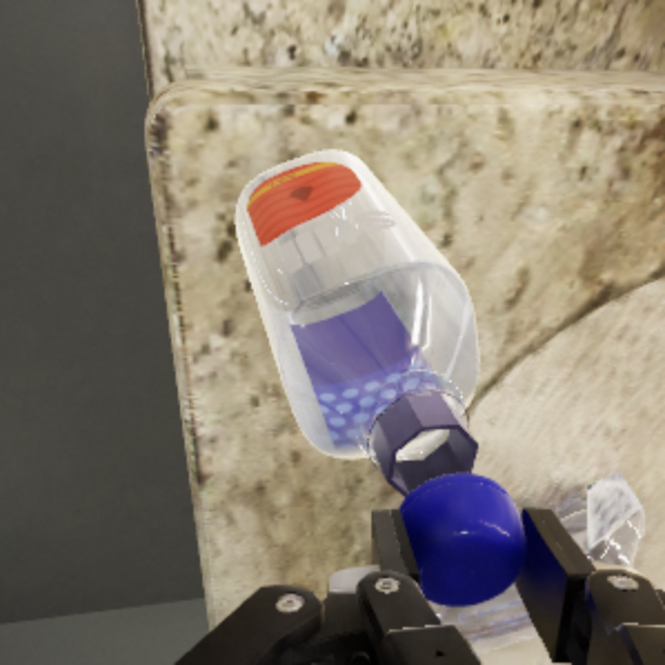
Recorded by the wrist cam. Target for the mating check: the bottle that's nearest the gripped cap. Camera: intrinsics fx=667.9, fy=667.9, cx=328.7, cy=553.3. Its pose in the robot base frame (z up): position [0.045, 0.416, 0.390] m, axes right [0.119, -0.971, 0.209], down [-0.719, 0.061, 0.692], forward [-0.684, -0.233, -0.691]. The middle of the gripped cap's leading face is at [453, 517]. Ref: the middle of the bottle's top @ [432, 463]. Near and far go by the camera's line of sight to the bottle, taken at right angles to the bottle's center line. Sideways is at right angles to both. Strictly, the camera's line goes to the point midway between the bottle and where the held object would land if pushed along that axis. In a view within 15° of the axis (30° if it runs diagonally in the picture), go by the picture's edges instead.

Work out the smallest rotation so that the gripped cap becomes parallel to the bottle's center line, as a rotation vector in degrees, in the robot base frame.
[11, 1, 0]

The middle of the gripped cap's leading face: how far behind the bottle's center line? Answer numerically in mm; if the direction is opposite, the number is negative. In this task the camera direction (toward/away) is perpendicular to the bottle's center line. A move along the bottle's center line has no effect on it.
5

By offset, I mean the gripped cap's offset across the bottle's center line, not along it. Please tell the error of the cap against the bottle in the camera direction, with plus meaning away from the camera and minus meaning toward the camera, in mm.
+5 mm

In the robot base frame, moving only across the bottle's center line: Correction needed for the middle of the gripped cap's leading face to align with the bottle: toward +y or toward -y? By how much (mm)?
2 mm +y

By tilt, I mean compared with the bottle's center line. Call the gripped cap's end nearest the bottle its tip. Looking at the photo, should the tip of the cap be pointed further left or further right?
It should be pointed further left.

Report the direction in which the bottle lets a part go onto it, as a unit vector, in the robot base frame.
[0.00, 0.00, -1.00]

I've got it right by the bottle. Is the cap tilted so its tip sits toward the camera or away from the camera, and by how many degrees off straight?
Tip away from the camera, 5°

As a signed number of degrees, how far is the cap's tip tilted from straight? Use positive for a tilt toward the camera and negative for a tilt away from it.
-5°
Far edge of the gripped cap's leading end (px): [472, 554]
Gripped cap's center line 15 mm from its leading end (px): [462, 557]
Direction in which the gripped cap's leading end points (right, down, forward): [-0.01, -0.71, 0.71]
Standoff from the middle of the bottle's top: 16 mm
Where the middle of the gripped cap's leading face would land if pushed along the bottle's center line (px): [433, 478]
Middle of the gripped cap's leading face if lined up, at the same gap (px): [452, 502]
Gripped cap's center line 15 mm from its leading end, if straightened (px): [474, 556]
